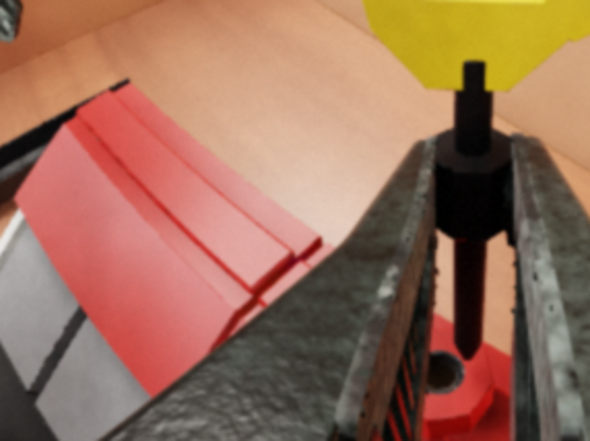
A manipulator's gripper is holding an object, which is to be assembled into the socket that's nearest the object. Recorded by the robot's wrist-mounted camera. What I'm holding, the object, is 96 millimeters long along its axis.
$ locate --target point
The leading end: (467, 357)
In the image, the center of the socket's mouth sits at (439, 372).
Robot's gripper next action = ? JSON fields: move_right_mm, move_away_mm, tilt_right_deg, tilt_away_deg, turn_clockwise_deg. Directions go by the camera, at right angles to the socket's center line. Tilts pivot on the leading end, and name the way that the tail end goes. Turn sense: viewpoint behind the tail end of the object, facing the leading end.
{"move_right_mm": -6.2, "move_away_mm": -1.9, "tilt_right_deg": -2, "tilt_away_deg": -14, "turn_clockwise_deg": 0}
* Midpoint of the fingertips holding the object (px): (472, 169)
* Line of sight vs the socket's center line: 22.6°
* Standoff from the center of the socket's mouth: 3.7 mm
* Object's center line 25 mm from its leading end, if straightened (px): (467, 302)
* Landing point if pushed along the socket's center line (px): (467, 363)
